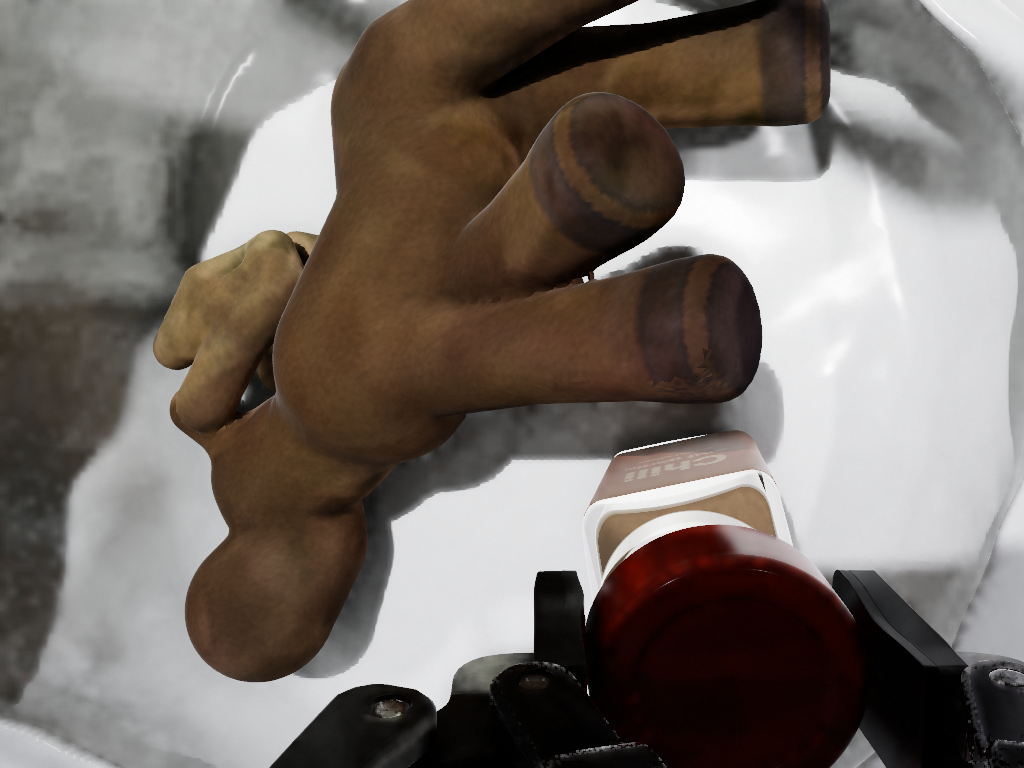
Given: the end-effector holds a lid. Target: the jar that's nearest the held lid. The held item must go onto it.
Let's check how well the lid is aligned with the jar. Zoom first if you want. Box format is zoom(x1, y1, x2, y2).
zoom(480, 288, 960, 768)
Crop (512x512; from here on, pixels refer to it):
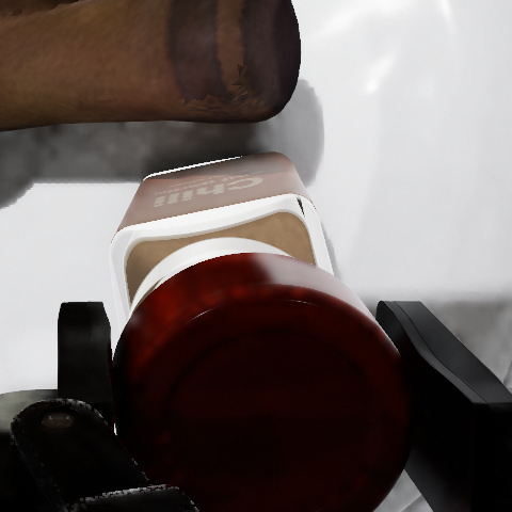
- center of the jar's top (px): (231, 364)
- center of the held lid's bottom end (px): (247, 380)
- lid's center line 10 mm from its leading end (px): (260, 411)
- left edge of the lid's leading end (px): (109, 389)
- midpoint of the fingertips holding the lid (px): (237, 351)
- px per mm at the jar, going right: 5.9
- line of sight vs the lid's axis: 29°
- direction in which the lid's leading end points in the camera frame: [0.02, -0.19, 0.98]
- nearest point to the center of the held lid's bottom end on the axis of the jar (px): (232, 384)
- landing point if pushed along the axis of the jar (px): (246, 360)
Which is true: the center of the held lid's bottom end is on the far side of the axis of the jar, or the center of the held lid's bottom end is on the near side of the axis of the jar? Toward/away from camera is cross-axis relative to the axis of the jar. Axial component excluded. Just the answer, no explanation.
near side
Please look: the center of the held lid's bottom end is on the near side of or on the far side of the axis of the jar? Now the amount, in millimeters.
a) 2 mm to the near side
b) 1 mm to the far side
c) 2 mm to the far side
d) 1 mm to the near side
d
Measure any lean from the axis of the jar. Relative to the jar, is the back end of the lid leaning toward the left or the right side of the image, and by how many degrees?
Toward the right side, 10 degrees
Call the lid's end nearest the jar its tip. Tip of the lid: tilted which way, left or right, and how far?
10° to the left
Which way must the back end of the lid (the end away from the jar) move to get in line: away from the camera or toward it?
Toward it
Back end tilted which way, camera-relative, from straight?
Away from the camera.
